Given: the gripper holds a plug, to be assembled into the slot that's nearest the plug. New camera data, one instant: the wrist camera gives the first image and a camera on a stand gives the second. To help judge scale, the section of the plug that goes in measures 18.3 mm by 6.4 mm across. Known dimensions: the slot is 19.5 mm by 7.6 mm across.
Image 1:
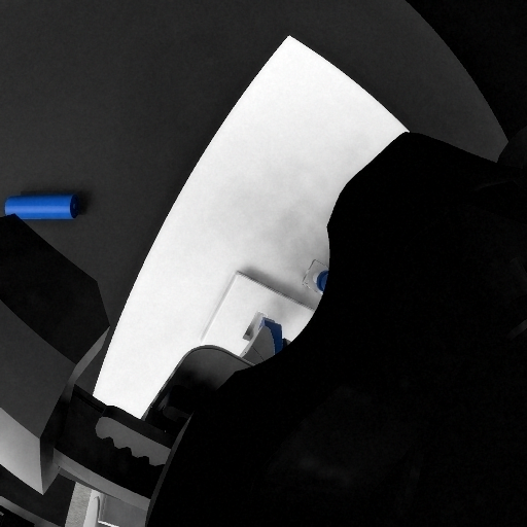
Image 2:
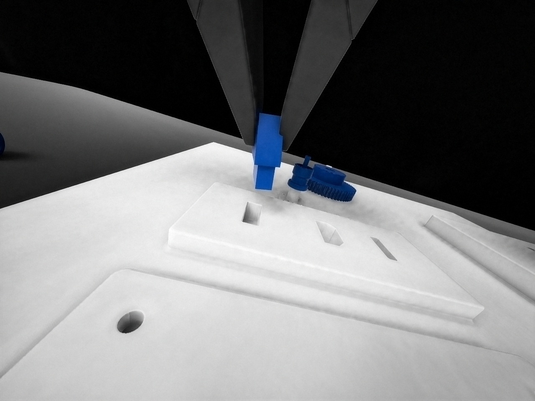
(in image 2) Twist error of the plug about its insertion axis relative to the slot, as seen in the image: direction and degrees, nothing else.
counterclockwise 9.2°

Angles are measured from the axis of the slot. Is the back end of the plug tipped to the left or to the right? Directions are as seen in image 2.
left

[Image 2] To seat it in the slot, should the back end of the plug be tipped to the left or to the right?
right

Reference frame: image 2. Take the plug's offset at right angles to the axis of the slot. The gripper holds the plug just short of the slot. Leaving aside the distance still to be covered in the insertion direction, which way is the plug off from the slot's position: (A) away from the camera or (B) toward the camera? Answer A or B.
A

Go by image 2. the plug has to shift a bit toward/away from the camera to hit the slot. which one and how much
toward, 2 mm
